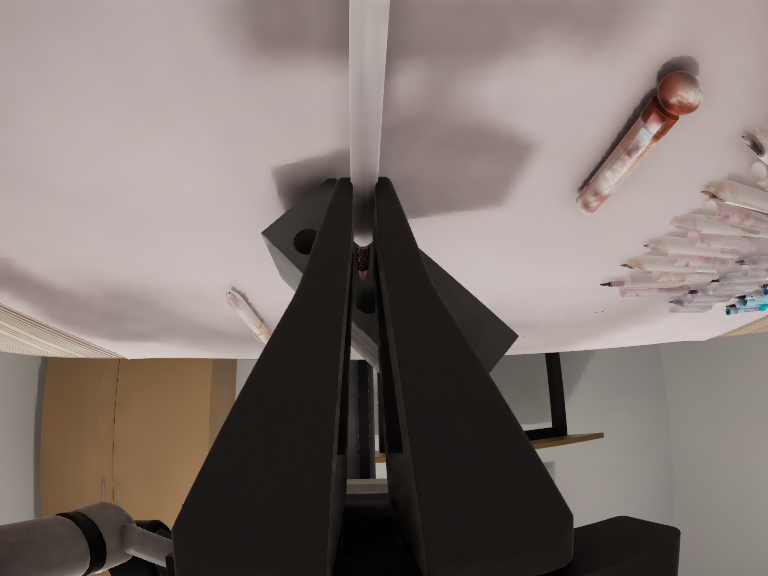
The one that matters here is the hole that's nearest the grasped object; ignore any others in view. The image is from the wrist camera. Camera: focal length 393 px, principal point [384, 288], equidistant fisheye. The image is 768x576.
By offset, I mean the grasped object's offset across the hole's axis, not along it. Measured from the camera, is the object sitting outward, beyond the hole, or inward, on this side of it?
Outward

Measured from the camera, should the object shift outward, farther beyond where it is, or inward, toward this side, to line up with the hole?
Inward

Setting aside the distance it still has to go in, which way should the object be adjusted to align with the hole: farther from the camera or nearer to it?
Nearer

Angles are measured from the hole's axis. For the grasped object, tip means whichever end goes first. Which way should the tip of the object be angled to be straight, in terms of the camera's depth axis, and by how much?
Away from the camera, 7°

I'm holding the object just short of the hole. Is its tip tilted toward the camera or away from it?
Toward the camera.

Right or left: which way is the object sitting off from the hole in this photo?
left

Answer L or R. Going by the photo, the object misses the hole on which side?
L

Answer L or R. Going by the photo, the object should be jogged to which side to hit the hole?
R
